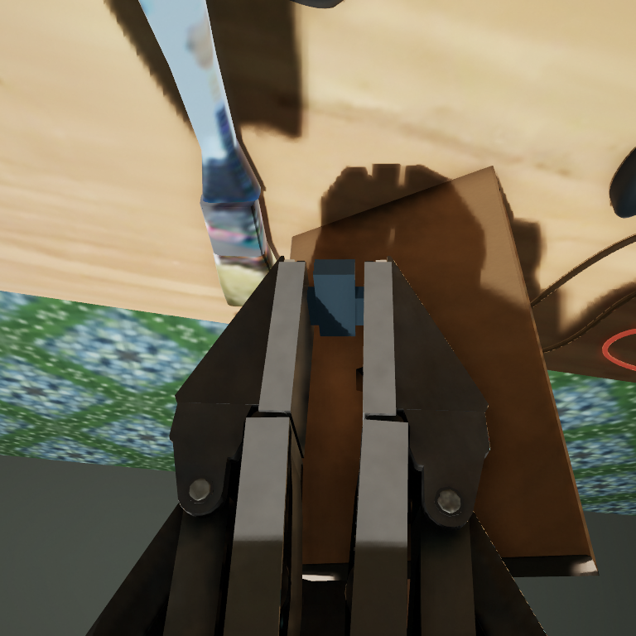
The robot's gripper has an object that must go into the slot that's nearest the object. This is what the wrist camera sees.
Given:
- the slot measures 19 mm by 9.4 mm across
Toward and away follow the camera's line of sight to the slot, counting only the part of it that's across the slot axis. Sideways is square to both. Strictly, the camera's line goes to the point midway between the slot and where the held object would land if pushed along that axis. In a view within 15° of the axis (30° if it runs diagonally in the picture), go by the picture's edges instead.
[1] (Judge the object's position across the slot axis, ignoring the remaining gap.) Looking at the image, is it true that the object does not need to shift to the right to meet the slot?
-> No
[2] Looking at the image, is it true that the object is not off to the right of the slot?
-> Yes
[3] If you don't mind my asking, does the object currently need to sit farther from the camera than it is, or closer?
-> closer
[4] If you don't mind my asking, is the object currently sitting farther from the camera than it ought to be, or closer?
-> farther
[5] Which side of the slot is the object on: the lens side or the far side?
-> the far side
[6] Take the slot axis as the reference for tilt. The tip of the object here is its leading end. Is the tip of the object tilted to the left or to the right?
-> The tip is tilted to the left.
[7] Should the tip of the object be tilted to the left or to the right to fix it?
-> The tip should be tilted to the right.
